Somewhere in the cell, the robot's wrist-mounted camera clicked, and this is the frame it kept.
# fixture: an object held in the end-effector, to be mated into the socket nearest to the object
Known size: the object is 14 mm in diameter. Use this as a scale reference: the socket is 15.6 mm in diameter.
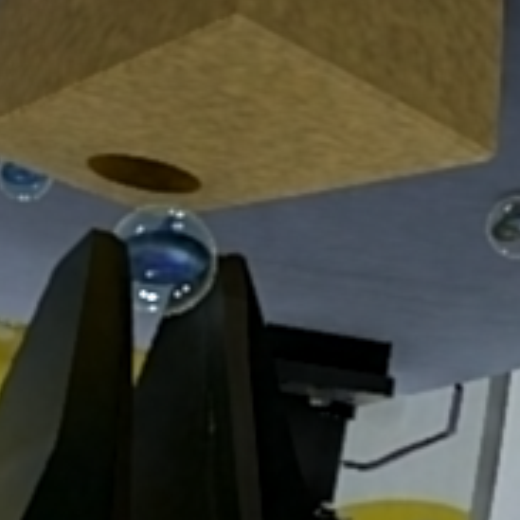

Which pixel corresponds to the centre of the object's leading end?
[160, 215]

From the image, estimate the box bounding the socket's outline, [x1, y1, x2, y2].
[86, 153, 202, 194]

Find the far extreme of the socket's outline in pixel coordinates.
[141, 190]

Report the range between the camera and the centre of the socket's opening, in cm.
11.8 cm

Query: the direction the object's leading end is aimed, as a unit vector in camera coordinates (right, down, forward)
[0.00, -0.73, 0.68]

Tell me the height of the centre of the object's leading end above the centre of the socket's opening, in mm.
4.3 mm

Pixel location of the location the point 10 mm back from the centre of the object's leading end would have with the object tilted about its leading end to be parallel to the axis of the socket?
[145, 288]

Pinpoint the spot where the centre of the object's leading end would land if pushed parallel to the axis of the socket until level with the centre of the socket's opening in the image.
[167, 184]

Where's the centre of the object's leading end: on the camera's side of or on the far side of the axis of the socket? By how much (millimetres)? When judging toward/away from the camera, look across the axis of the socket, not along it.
far side, 2.3 mm

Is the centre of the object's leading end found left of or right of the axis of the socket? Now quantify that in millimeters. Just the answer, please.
right, 3.3 mm

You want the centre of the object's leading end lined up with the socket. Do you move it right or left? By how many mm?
left, 3.3 mm

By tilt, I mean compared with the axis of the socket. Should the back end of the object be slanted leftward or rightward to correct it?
It should be slanted leftward.

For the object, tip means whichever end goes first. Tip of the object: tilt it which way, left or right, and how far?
9° to the right

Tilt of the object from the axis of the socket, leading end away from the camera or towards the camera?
away

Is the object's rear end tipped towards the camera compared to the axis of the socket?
yes
